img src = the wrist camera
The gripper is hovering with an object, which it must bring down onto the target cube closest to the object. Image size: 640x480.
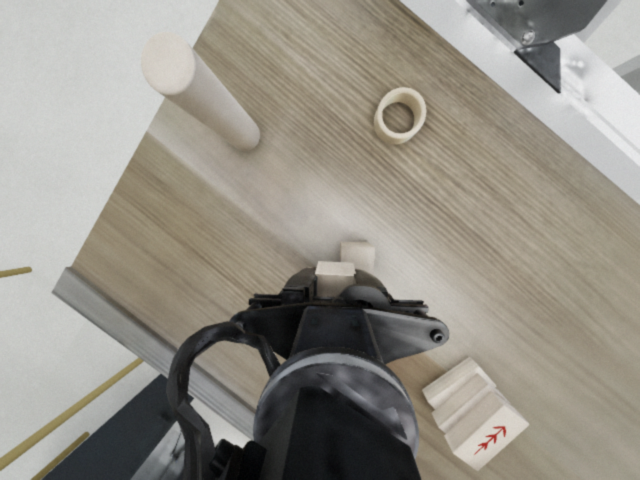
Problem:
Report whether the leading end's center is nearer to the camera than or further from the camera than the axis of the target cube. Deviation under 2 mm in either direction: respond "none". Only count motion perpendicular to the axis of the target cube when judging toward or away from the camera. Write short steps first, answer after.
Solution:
Leading end at (334, 278), target cube at (357, 262)
Gap along the axis ≈ 7.1 mm
Pushed straight on, it lands at (334, 275)
Its miss has a component of 7.4 px further from the camera
Scale that way ≈ 1.13 px/mm
Offset = 7.4 / 1.13 = 6.5 mm
=> further
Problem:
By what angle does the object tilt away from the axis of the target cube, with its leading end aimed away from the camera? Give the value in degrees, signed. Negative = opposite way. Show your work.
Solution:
If it were straight, the object would be seen about 18° from end-on
It's seen about 23° from end-on
Its tail end leans 23 - 18 = 5° further from the camera, so its leading end points nearer to the camera
=> -5
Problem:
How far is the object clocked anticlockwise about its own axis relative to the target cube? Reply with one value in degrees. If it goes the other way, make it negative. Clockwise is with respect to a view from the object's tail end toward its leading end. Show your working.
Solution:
Across its leading end, its midline runs from (317, 277) to (352, 278)
Matched to the target cube, that would run from (317, 277) to (352, 278)
So it's rolled about 0°
=> 0
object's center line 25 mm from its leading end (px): (334, 291)
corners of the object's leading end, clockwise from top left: (318, 261), (353, 262), (351, 294), (317, 292)
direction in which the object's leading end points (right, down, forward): [0.08, -0.20, 0.98]
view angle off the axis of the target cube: 15 degrees
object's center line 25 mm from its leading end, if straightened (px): (335, 289)
